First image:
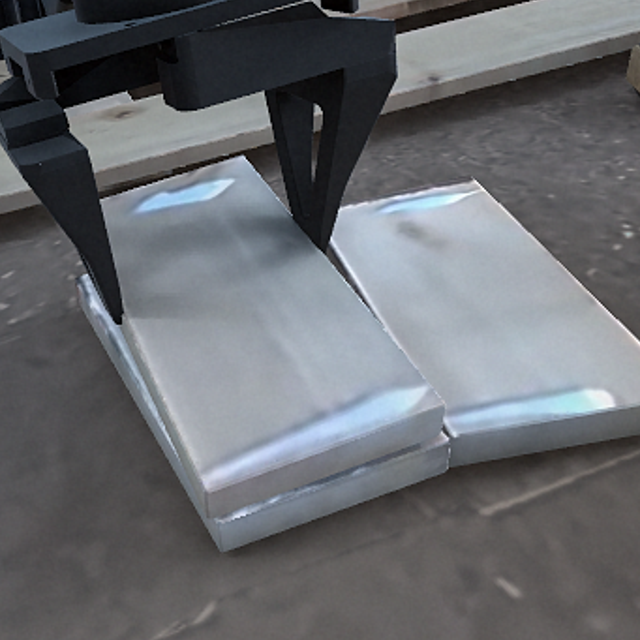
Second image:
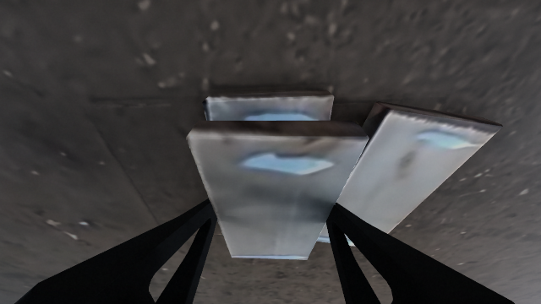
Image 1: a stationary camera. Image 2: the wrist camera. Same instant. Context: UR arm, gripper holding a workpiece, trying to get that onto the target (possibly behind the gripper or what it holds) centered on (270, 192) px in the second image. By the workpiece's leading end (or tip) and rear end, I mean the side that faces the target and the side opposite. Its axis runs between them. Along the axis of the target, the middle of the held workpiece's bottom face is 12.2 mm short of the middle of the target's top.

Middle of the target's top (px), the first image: (228, 344)
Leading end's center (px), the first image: (229, 320)
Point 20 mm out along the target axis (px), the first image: (224, 301)
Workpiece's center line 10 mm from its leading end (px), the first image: (228, 299)
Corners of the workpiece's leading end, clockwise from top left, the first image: (73, 234), (244, 183), (445, 439), (208, 521)
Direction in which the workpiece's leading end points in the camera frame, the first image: [0.13, 0.71, 0.69]
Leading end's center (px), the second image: (271, 205)
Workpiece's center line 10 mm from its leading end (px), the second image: (270, 217)
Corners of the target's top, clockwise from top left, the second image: (197, 100), (335, 95), (308, 240), (237, 241)
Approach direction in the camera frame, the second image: [0.01, -0.56, 0.83]
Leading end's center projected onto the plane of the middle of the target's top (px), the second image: (271, 193)
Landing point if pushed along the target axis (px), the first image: (231, 346)
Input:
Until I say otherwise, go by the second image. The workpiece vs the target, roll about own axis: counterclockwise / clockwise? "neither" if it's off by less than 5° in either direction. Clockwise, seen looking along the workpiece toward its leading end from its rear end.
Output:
neither
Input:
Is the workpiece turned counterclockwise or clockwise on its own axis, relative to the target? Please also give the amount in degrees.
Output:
Clockwise, 3°
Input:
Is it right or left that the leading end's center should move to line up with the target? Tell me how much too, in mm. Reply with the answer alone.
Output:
Left, 0.8 mm
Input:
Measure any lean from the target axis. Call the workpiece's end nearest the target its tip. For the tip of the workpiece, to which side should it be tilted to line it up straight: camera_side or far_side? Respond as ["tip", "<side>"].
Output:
["tip", "far_side"]
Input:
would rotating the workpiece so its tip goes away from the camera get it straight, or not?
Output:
yes
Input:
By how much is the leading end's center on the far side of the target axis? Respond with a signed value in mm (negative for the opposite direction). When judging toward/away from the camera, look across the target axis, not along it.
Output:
1.5
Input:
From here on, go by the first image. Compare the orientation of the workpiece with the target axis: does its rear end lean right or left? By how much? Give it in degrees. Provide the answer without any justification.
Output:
Right, 2°
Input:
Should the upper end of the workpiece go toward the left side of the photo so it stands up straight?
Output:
Yes
